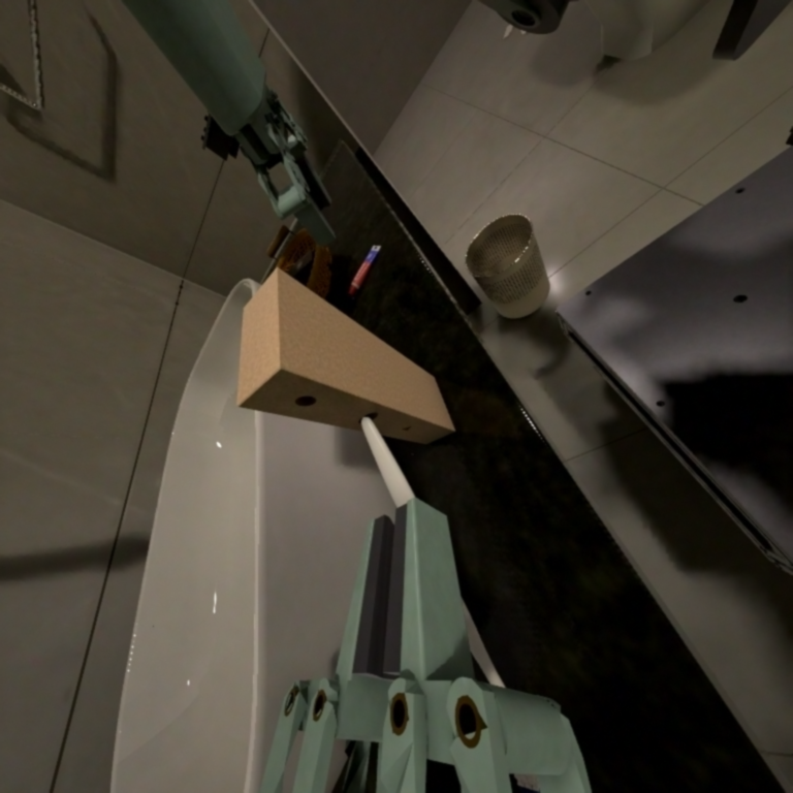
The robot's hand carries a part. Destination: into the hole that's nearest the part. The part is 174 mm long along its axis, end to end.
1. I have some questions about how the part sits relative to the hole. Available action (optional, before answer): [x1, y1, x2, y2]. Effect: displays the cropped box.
[310, 370, 430, 490]
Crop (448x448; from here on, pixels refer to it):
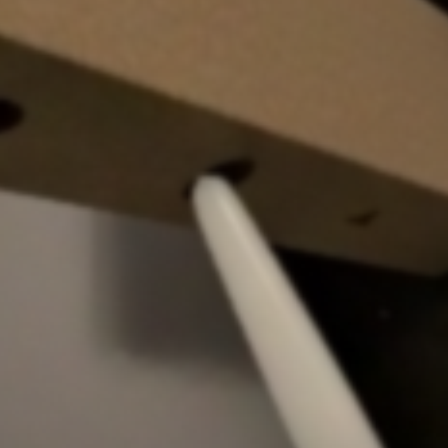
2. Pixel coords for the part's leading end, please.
[202, 177]
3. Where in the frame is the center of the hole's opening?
[219, 180]
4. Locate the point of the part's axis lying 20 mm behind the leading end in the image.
[264, 300]
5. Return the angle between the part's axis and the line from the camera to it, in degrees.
79
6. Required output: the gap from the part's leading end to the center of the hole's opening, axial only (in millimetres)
1.0
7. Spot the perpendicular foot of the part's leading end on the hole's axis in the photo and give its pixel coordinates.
[220, 185]
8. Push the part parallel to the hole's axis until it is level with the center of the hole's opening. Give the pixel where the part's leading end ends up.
[201, 171]
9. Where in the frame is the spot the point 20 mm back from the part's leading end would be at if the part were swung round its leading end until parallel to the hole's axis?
[230, 307]
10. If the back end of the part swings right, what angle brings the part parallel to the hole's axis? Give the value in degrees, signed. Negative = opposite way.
-14
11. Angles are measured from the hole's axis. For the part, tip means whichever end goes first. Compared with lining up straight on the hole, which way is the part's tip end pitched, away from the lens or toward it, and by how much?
Toward the lens, 13°
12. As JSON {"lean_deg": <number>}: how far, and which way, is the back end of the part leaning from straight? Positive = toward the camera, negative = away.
{"lean_deg": -13}
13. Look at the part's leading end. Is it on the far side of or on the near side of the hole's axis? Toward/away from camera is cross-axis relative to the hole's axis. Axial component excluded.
Near side
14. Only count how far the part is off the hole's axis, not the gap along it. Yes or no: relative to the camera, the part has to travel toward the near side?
No
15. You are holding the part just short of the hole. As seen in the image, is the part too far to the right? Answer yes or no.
No
